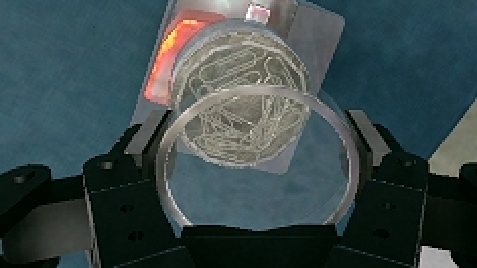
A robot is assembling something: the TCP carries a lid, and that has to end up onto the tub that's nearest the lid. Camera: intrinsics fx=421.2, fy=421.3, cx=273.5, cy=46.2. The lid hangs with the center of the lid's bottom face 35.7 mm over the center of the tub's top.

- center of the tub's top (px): (244, 106)
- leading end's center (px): (258, 154)
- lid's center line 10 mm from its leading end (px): (258, 174)
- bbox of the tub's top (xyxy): [175, 40, 309, 167]
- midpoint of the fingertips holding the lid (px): (258, 137)
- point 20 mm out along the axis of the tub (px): (251, 126)
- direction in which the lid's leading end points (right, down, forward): [-0.03, -0.35, 0.94]
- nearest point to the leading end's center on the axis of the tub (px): (257, 146)
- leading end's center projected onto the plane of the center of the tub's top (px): (244, 112)
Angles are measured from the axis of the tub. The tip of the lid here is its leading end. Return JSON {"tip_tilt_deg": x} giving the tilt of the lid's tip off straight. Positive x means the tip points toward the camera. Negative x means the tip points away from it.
{"tip_tilt_deg": 4}
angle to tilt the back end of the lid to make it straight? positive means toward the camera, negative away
+4°
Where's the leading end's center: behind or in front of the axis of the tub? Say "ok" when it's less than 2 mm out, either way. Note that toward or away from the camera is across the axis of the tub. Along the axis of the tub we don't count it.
behind
